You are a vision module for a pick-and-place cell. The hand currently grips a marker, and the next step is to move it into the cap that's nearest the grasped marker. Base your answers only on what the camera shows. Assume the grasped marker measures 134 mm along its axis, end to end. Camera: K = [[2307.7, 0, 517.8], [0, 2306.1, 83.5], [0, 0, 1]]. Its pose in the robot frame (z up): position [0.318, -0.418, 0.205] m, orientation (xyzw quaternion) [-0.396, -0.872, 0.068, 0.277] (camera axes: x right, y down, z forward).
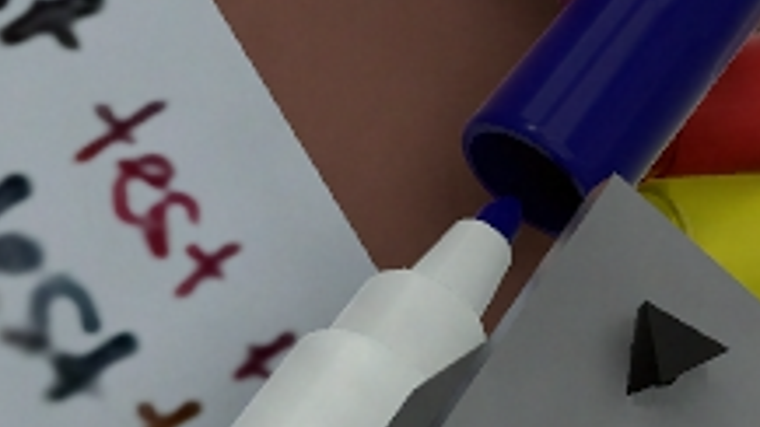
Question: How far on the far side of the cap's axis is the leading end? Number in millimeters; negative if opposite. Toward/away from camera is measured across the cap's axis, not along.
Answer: 0
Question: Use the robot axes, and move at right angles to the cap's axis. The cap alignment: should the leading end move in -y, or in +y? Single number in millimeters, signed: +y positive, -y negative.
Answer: 0
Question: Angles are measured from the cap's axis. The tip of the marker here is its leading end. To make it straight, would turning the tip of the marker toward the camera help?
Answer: Yes
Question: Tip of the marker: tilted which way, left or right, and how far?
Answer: 2° to the left
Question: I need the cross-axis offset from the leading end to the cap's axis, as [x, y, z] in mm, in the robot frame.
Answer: [0.0, 0.0, 0.2]
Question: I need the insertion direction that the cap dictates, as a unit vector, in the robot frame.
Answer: [-1.00, 0.00, 0.09]
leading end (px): [515, 198]
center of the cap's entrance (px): [528, 183]
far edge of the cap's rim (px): [509, 206]
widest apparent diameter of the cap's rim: 143 px
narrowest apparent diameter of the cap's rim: 62 px
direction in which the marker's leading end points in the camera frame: [0.46, -0.60, 0.66]
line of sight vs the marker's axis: 51°
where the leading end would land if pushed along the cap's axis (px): [528, 183]
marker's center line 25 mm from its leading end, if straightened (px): [356, 396]
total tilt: 14°
